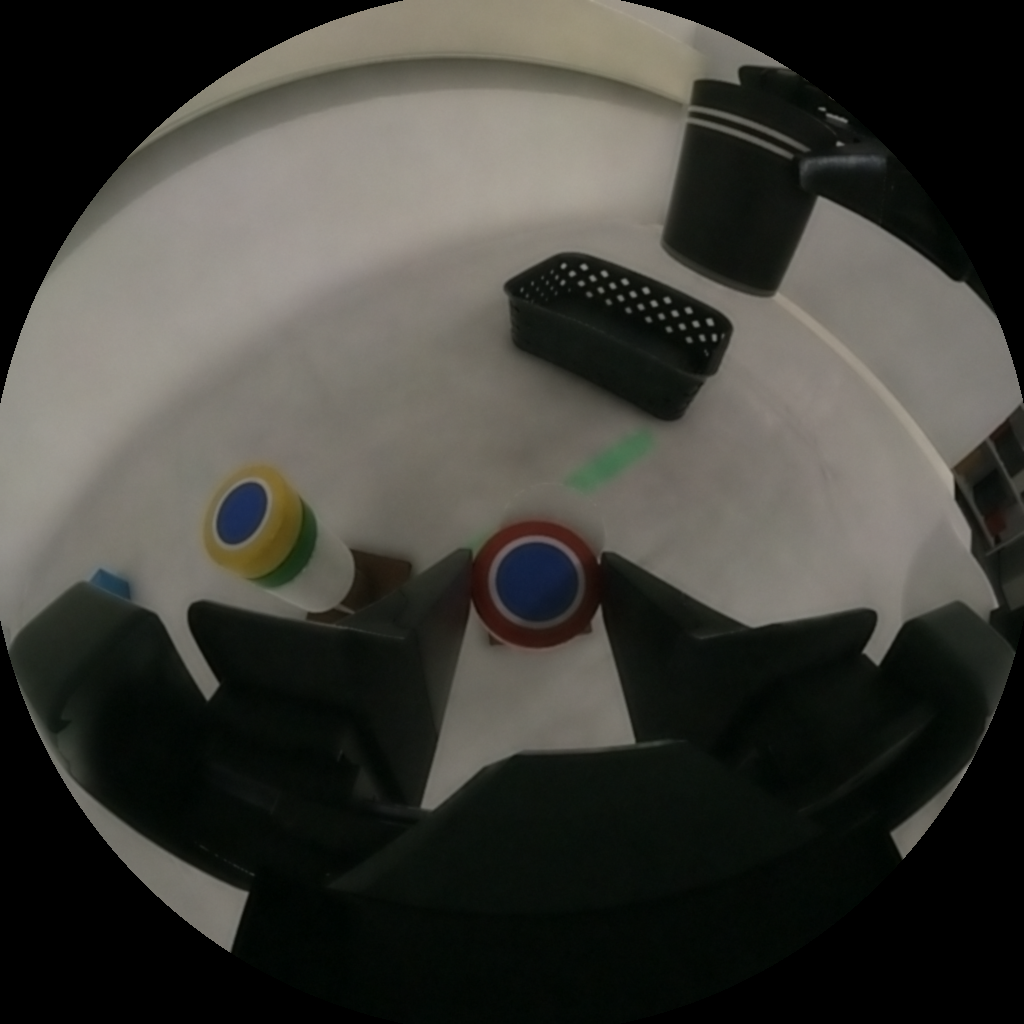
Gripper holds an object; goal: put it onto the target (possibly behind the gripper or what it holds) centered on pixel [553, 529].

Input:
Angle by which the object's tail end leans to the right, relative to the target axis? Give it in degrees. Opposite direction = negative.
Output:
0
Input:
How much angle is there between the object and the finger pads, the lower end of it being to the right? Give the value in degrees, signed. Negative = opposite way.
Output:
0
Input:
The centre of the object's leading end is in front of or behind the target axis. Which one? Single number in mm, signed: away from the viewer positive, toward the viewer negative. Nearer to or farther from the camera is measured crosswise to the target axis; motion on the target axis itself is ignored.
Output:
-25
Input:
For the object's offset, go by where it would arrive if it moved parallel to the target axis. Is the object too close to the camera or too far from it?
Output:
Too close
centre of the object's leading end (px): [533, 591]
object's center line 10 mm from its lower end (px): [536, 583]
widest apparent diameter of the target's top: 110 px
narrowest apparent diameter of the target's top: 99 px
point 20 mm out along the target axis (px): [561, 502]
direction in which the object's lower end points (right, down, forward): [-0.02, 0.44, 0.90]
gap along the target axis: 2 mm
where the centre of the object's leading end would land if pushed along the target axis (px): [533, 592]
